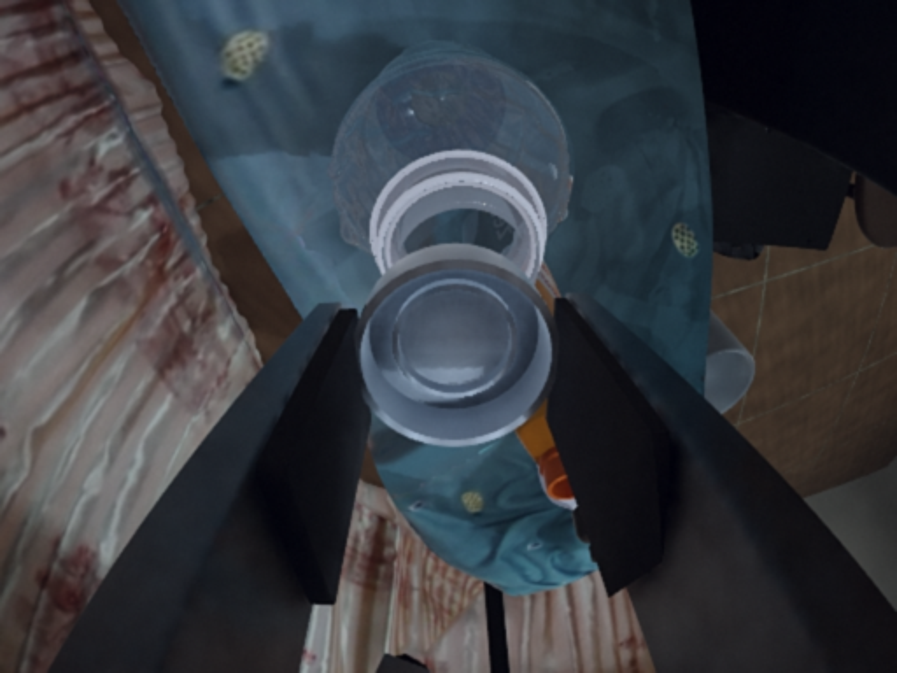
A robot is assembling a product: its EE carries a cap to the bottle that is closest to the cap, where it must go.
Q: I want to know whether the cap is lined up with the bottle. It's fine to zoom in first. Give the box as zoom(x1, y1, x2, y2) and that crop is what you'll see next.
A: zoom(270, 150, 590, 470)
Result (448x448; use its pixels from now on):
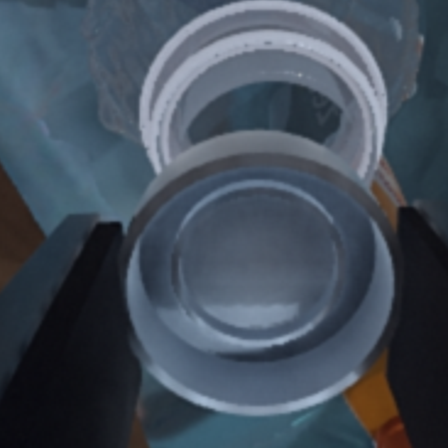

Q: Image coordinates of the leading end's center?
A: (257, 255)

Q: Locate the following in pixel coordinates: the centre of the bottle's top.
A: (270, 167)

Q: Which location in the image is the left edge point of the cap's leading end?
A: (131, 268)

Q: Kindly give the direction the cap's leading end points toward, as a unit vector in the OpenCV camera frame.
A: [-0.03, -0.41, 0.91]

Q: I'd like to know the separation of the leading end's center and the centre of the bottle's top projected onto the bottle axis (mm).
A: 10.0

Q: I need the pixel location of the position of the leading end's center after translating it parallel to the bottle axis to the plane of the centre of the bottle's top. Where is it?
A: (254, 212)

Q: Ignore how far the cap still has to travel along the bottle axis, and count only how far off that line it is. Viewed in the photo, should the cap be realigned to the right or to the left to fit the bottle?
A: Right

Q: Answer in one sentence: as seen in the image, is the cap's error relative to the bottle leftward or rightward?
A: Its error is leftward.

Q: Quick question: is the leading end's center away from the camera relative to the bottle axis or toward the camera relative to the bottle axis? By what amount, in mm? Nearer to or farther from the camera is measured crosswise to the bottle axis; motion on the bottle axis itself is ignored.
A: 7.3 mm away

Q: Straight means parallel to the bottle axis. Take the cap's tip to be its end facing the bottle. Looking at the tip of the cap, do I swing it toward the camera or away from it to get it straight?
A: Toward
